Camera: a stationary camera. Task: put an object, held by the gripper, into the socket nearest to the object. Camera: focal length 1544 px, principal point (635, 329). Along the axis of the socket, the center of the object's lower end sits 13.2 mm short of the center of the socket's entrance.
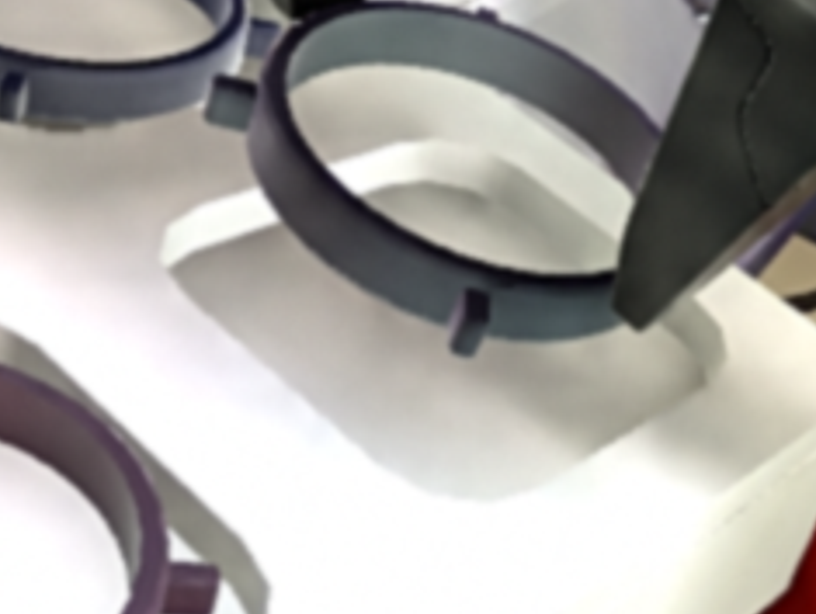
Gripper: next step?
Swing the object's upper end 5 degrees left and 3 degrees away from the camera, pivoting on its leading end. Shift the object 2.5 mm right. Then slide it straight in.
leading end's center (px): (465, 187)
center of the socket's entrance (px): (457, 296)
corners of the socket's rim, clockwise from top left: (110, 233), (460, 123), (768, 351), (457, 540)
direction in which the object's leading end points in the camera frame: [-0.39, 0.70, 0.60]
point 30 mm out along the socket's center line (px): (530, 60)
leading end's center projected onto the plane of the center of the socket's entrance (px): (436, 285)
